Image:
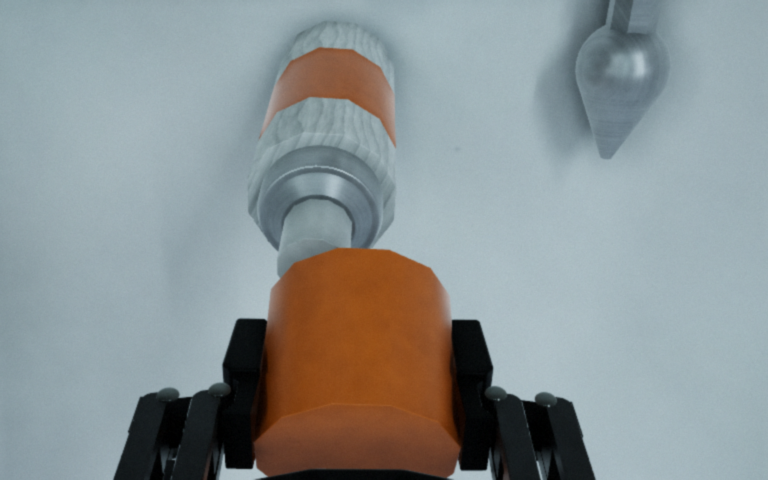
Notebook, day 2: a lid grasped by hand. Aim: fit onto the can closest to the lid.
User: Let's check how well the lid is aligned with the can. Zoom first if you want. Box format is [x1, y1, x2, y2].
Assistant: [130, 90, 520, 480]
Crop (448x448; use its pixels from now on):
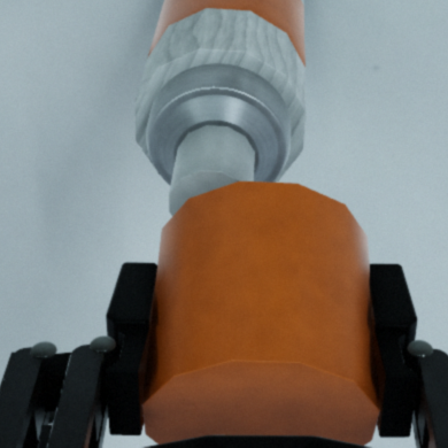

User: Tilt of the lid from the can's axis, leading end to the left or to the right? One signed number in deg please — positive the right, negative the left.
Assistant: -2

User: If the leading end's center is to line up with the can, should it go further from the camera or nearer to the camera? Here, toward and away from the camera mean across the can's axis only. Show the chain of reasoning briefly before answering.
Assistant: Leading end at (264, 248), can at (210, 205)
Gap along the axis ≈ 12.3 mm
Pushed straight on, it lands at (265, 214)
Its miss has a component of 3.7 px further from the camera
Scale that way ≈ 3.73 px/mm
Offset = 3.7 / 3.73 = 1.0 mm
Answer: Nearer

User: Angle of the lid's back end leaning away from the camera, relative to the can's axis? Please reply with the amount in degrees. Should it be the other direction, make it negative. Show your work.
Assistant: Leading end at (264, 248)
30 mm back along its center line: (261, 375)
If it were straight, that would be at (259, 349)
The difference has a component of 29.3 px further from the camera
At about 3.96 px/mm, that's 29.3 / 3.96 = 7.4 mm
Its back end leans asin(7.4 / 30) = 14° that way, so its leading end points nearer to the camera
Answer: 14

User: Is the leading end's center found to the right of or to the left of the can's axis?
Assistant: Right

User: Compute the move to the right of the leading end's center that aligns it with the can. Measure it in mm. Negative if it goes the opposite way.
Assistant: -12.2

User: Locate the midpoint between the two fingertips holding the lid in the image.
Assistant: (262, 309)

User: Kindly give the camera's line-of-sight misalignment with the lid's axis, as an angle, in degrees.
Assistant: 52°

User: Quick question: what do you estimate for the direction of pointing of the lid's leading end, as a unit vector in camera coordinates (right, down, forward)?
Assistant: [0.00, -0.74, 0.68]

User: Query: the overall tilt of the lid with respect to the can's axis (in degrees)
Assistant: 14°
